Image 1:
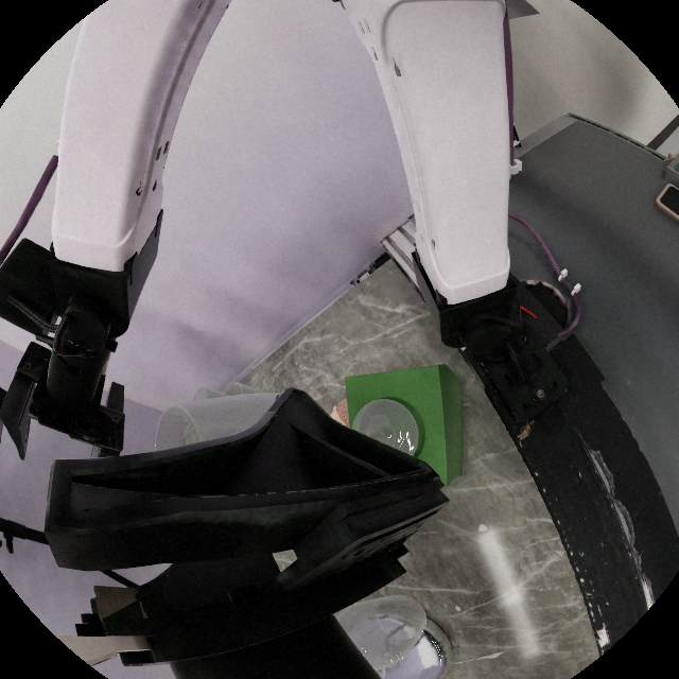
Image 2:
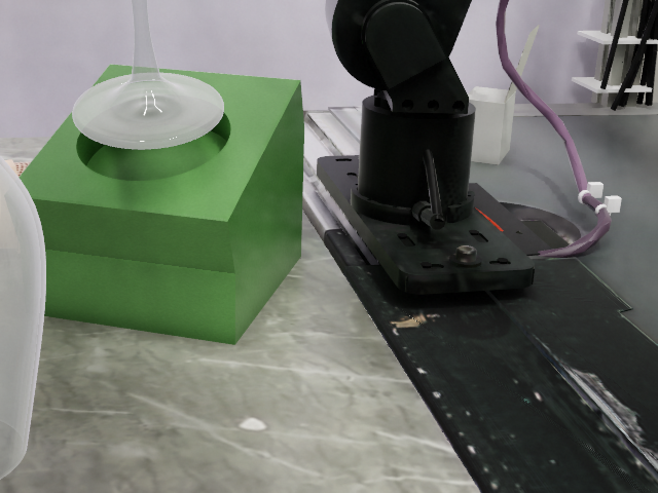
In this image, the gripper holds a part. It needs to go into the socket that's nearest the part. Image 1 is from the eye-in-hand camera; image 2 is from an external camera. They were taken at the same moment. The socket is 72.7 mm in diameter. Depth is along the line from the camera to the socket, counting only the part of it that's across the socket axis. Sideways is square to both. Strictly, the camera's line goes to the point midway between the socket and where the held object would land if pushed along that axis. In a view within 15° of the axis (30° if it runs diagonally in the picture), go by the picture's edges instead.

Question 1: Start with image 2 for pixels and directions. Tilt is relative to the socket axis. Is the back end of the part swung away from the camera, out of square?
Yes

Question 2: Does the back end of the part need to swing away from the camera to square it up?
No

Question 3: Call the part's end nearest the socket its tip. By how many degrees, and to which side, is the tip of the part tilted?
5° to the left

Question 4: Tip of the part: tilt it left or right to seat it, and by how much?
Right by 5°

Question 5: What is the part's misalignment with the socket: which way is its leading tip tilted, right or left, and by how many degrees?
Left, 5 degrees
